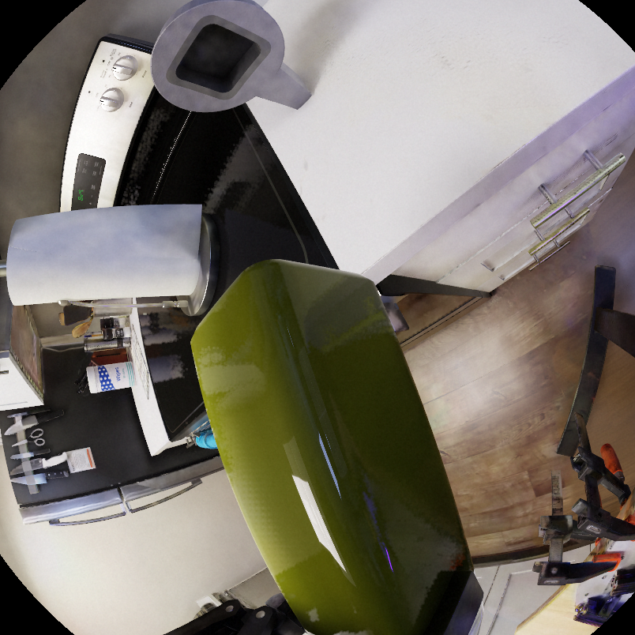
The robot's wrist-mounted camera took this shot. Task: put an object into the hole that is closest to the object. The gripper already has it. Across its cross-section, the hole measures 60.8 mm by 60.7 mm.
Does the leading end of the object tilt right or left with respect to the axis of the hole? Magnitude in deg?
0 deg
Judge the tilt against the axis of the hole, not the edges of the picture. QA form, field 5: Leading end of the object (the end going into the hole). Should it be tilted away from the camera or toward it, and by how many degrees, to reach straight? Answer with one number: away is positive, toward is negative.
-4°
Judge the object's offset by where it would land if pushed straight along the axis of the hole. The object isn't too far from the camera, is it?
No, it isn't.
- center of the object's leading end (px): (278, 305)
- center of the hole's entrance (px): (217, 60)
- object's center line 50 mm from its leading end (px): (322, 437)
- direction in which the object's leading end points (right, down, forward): [-0.33, -0.91, 0.26]
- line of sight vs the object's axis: 68 deg
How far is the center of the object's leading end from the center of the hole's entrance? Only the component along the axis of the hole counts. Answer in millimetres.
Hard to tell at this size: about 222 to 252 mm. A closer look would settle it.
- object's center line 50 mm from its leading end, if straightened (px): (322, 435)
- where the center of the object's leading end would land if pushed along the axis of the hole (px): (217, 56)
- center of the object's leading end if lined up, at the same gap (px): (279, 307)
